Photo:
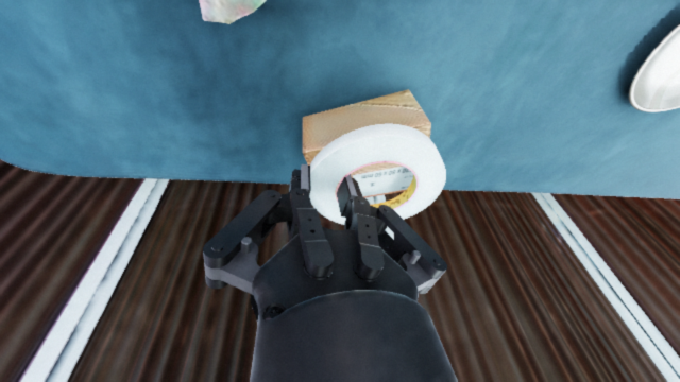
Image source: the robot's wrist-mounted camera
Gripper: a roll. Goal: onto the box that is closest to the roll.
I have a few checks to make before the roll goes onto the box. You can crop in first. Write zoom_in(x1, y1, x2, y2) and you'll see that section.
zoom_in(270, 70, 500, 300)
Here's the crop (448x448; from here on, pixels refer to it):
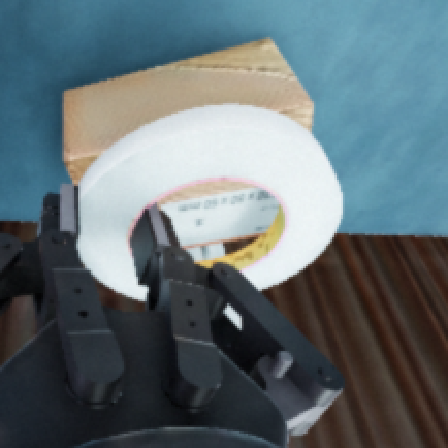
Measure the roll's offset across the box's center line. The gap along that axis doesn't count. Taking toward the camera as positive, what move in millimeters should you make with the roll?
-6 mm
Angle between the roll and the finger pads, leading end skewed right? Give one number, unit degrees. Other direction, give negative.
1
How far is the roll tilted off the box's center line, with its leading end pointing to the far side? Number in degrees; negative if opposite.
-2
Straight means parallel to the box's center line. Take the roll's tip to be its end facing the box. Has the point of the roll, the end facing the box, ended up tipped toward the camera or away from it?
Toward the camera
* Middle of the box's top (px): (195, 198)
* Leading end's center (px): (202, 216)
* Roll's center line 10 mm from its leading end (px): (204, 233)
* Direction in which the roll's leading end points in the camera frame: [-0.04, -0.79, 0.61]
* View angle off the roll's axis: 51°
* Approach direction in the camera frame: [-0.06, -0.77, 0.63]
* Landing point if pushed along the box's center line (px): (196, 189)
